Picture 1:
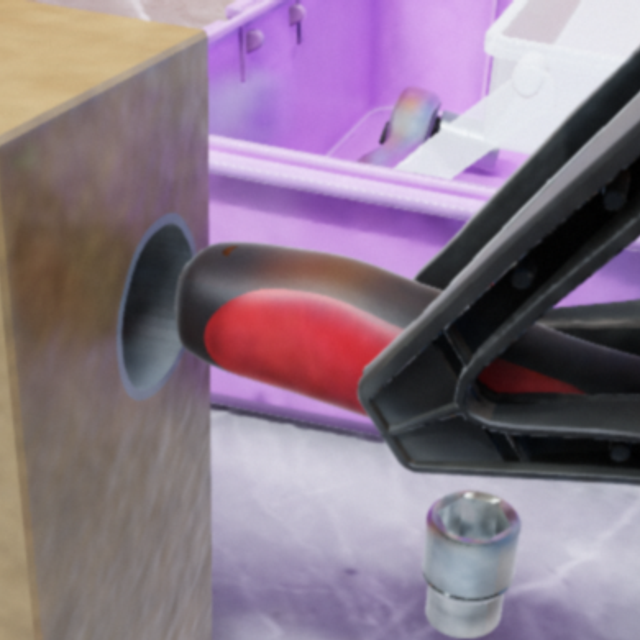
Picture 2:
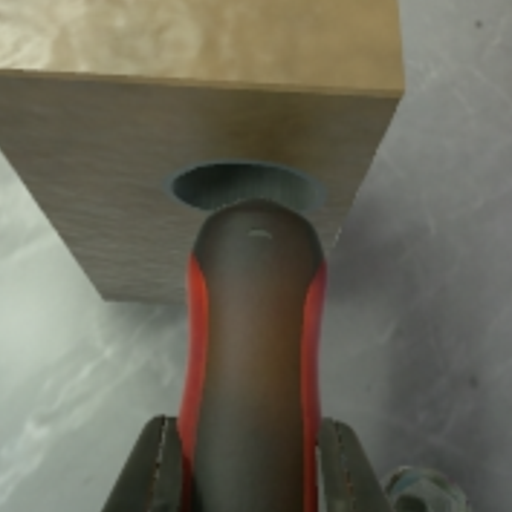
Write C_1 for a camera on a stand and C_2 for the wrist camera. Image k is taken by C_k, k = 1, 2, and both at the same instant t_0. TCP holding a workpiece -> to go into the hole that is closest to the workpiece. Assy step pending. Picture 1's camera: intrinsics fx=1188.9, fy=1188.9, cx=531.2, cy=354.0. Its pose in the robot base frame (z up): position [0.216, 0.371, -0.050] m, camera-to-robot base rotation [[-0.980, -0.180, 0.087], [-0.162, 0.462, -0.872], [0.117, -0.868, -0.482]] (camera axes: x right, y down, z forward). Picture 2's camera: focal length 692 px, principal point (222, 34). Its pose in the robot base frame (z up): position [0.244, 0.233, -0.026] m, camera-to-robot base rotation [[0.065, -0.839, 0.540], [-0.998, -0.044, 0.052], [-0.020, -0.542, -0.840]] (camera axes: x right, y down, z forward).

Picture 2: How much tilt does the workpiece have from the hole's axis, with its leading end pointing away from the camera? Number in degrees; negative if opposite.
-6.3
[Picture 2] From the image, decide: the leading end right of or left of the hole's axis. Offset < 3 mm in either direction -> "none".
none
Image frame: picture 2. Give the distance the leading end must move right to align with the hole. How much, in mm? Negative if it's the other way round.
-2.4
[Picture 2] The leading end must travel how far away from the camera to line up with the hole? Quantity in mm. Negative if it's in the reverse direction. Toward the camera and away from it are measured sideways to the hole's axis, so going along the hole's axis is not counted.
2.3
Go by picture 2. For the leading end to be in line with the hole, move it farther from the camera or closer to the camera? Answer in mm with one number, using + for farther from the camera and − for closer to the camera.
2.3
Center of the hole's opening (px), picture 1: (160, 307)
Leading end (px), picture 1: (185, 288)
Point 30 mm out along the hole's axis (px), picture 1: (371, 346)
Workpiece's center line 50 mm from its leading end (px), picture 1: (532, 389)
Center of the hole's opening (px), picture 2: (244, 192)
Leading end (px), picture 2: (260, 204)
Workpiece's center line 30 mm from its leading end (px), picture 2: (249, 433)
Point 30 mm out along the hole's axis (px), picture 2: (234, 411)
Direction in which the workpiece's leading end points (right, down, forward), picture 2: [0.07, -0.89, 0.44]
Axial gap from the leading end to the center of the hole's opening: 2.6 mm
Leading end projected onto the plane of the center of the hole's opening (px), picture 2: (260, 187)
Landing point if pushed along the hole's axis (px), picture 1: (167, 285)
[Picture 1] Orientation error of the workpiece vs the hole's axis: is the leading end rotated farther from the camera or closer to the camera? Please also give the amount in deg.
Closer, 2.7 degrees
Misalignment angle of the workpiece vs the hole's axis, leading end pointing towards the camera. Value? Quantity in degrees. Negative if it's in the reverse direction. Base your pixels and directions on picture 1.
2.7
